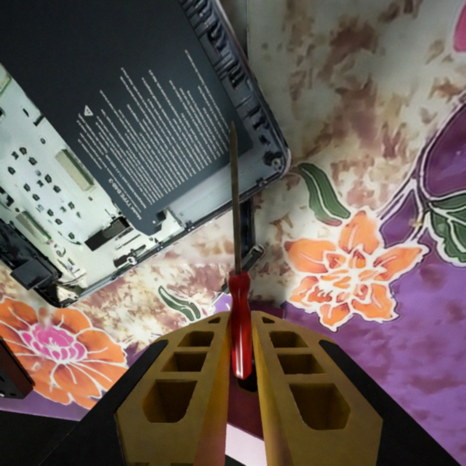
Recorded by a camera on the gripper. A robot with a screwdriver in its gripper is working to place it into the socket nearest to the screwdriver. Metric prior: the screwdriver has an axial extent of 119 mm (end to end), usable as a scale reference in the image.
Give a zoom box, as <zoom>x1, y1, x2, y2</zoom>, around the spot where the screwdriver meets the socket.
<zoom>180, 280, 310, 410</zoom>
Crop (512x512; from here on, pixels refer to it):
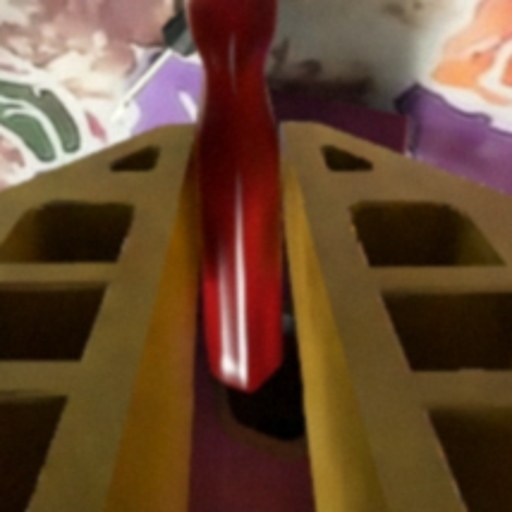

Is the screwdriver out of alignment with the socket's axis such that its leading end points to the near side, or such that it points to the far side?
Near side

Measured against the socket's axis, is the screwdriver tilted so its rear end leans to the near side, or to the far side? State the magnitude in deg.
5.6° to the far side

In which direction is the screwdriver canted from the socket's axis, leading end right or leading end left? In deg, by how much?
1.5° left

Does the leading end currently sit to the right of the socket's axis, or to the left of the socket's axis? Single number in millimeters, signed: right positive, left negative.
-4.4

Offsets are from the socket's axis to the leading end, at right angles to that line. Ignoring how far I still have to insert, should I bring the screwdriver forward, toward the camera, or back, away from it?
I should bring it back.

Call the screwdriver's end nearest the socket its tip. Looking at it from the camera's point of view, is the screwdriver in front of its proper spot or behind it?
front

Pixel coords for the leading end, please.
(244, 363)

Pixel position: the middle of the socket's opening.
(276, 370)

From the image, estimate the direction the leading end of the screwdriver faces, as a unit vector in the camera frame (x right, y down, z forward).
[0.04, 0.97, 0.24]

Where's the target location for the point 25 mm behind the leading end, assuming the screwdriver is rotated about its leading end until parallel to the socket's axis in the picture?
(234, 229)

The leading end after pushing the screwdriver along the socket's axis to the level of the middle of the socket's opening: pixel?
(247, 396)

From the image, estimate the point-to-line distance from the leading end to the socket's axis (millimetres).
5.4
